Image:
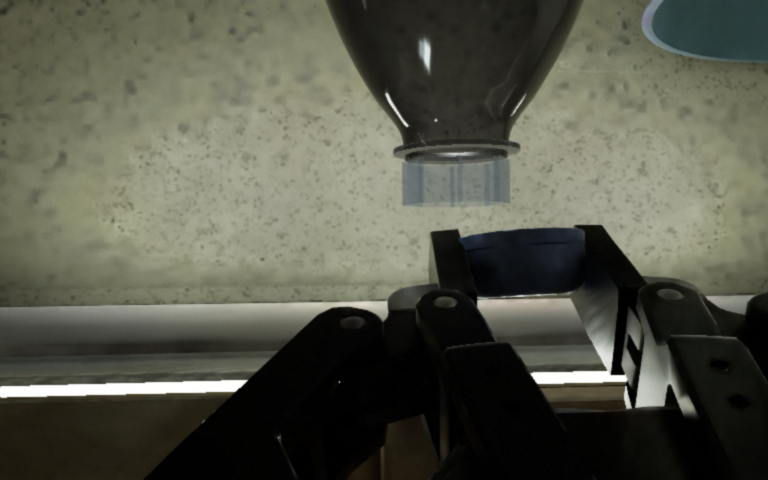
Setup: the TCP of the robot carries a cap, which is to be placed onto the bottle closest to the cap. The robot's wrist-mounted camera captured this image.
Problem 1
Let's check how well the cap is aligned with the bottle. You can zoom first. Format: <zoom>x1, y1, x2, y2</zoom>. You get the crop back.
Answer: <zoom>280, 10, 700, 430</zoom>
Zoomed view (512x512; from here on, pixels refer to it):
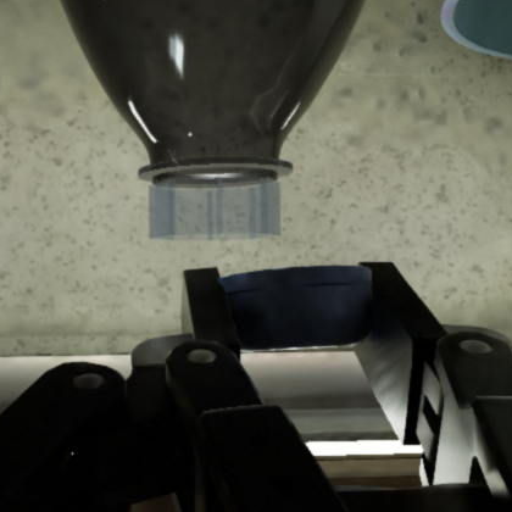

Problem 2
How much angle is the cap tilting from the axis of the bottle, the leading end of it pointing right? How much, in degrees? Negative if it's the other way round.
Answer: -4

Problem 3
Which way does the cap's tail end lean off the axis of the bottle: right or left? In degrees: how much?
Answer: Right, 4°

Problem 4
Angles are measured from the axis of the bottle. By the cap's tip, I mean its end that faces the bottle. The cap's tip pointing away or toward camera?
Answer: away

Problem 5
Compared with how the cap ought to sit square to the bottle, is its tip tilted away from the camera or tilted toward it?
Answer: Away from the camera

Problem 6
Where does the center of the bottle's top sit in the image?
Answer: [215, 237]

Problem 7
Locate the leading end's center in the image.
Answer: [290, 275]

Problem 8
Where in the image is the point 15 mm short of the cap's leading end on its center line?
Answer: [296, 347]

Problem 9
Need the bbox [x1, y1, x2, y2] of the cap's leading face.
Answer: [214, 264, 370, 284]

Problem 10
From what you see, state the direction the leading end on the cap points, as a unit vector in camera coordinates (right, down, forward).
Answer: [-0.06, -0.99, 0.11]

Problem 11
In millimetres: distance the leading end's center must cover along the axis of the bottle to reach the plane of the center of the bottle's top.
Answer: 8 mm

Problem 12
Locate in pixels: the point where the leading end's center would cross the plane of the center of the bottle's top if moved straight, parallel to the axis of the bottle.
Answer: [289, 237]

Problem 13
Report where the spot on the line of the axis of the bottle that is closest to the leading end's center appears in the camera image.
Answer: [215, 275]

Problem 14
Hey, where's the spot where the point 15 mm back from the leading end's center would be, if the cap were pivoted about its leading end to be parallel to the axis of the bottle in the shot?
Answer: [290, 347]
